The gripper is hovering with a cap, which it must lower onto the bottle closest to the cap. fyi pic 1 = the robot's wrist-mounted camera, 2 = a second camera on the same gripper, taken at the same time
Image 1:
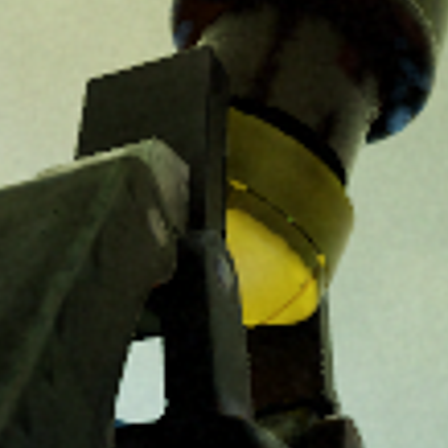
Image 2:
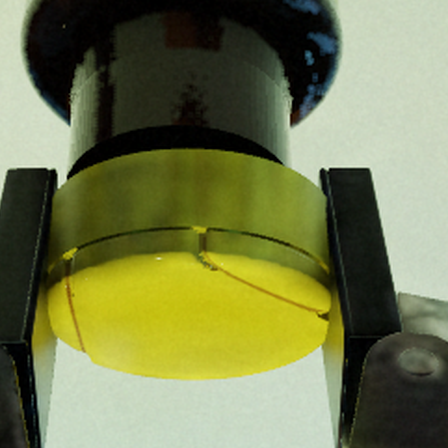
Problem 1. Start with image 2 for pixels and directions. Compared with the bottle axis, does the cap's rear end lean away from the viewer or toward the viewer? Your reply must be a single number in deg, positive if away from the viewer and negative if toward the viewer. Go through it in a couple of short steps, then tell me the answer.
Leading end at (189, 217)
10 mm back along its center line: (189, 284)
If it were straight, that would be at (189, 280)
The difference has a component of 4.2 px away from the viewer
At about 3.76 px/mm, that's 4.2 / 3.76 = 1.1 mm
Its rear end leans asin(1.1 / 10) = 6° that way, so its leading end points toward the viewer
Final answer: 6
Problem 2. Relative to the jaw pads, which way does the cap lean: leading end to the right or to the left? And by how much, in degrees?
1° right
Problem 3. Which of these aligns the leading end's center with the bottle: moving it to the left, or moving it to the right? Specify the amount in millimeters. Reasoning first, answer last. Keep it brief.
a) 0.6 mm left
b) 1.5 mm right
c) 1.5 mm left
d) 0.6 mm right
Leading end at (189, 217), bottle at (179, 193)
Gap along the axis ≈ 3.2 mm
Pushed straight on, it lands at (190, 198)
Its miss has a component of 10.9 px to the right
Scale that way ≈ 7.05 px/mm
Offset = 10.9 / 7.05 = 1.5 mm
Final answer: c
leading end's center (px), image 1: (242, 182)
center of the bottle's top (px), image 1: (251, 161)
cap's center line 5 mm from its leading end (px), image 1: (228, 205)
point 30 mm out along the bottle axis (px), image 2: (176, 391)
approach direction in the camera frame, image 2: [0.01, -0.77, 0.64]
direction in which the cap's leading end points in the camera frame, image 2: [0.01, -0.84, 0.55]
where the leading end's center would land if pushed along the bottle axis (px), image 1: (248, 167)
